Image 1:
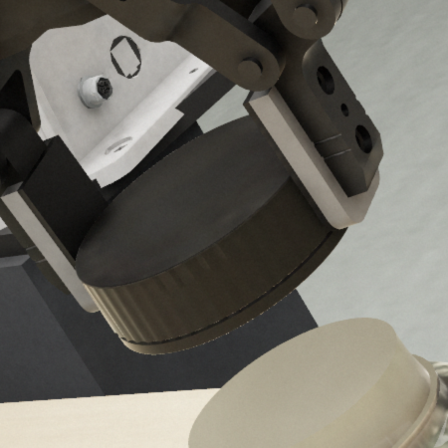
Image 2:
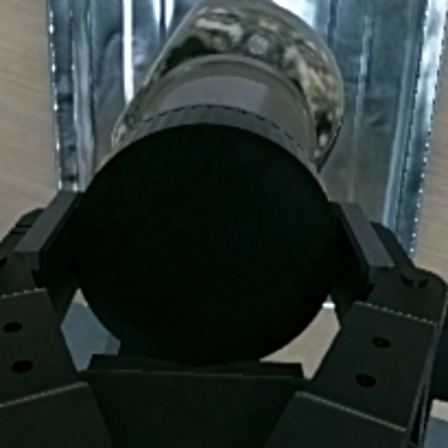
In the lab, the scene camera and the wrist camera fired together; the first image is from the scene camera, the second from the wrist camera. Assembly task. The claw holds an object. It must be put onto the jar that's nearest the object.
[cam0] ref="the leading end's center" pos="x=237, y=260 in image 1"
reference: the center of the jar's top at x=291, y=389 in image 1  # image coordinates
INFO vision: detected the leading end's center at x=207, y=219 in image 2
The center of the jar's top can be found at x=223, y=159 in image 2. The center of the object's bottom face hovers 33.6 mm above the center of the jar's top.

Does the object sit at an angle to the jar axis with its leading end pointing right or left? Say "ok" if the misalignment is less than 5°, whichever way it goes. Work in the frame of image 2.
ok
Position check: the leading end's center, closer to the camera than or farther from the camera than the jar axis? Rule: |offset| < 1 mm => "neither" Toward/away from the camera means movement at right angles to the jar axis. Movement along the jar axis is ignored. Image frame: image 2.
Farther
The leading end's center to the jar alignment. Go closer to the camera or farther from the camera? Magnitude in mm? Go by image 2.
Closer, 3.3 mm
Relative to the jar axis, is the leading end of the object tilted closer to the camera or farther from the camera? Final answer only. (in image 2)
Farther
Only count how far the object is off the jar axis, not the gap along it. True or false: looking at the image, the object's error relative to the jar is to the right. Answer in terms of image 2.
False
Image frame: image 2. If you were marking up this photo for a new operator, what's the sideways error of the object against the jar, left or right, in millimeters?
Left, 3.3 mm
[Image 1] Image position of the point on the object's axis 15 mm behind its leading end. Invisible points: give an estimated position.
x=202, y=210
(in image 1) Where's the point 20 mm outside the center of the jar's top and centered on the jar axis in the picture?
x=249, y=320
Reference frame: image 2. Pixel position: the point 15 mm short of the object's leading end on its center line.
x=206, y=245
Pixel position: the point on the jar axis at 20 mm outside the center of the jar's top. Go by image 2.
x=222, y=187
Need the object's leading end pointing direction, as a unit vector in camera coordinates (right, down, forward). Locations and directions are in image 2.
[0.01, -0.22, 0.97]
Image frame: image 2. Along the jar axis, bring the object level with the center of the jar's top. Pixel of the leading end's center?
x=212, y=168
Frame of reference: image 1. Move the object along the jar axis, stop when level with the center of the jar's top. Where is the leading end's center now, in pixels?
x=307, y=377
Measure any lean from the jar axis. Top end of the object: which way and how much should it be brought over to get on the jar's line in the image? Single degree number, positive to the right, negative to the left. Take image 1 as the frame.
3.3°
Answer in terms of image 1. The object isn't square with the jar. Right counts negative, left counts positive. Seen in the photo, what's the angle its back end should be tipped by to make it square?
-3.3°
